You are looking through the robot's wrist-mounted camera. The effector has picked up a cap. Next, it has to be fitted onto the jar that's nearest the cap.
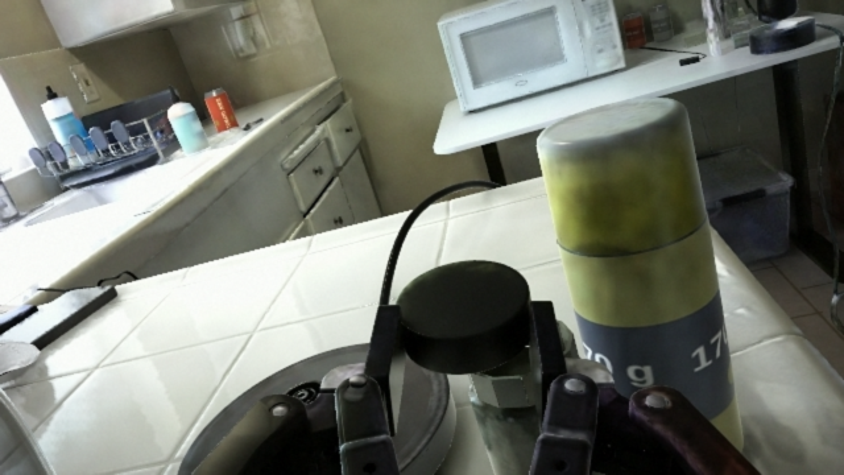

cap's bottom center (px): (468, 331)
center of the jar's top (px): (517, 345)
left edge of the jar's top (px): (463, 361)
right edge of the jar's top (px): (572, 330)
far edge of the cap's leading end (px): (459, 294)
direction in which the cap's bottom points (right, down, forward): [0.21, 0.85, 0.47]
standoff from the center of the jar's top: 1.30 cm
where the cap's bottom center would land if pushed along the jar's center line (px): (478, 363)

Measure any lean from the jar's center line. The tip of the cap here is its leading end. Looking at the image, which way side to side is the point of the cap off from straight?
Left

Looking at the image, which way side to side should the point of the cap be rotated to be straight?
Right

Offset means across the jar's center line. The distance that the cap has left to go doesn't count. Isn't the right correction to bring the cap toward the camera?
No

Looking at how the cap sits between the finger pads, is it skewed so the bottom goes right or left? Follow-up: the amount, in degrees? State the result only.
8 degrees right

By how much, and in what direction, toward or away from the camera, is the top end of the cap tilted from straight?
9° toward the camera

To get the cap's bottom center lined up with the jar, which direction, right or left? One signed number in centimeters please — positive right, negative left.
+1.45

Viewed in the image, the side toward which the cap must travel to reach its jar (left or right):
Right
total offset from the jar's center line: 1.50 cm
